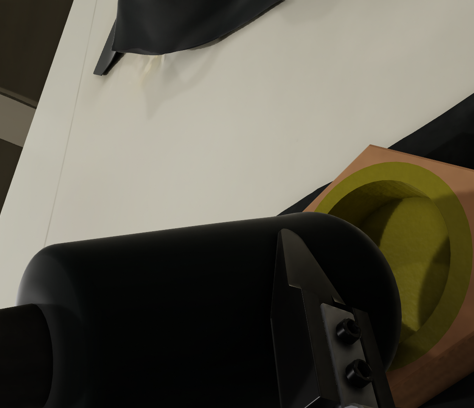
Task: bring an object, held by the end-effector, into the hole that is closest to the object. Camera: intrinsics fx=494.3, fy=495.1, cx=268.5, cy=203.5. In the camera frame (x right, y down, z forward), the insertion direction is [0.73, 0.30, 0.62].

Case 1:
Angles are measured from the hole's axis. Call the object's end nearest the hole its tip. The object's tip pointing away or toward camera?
away

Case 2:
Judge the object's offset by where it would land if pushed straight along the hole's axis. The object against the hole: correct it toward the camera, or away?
away

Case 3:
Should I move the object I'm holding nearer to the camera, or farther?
I should move it farther.

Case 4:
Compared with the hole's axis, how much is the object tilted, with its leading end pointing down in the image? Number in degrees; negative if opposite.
-15

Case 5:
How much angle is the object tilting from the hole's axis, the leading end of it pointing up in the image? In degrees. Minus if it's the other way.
15

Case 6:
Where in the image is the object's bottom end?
[326, 304]

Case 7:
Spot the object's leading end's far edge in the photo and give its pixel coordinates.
[267, 284]

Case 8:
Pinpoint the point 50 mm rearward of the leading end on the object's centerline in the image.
[223, 322]

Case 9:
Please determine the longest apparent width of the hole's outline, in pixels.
174 px

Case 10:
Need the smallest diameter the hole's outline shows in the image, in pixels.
140 px

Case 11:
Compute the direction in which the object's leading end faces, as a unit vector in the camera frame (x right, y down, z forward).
[0.72, 0.03, 0.70]

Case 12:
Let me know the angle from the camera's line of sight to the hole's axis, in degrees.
39°

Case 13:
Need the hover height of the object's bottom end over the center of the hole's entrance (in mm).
20.9 mm

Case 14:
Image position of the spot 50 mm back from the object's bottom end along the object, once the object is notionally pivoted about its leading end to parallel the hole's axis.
[222, 276]

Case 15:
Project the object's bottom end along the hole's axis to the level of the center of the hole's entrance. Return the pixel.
[361, 313]

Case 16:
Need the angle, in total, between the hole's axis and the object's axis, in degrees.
16°
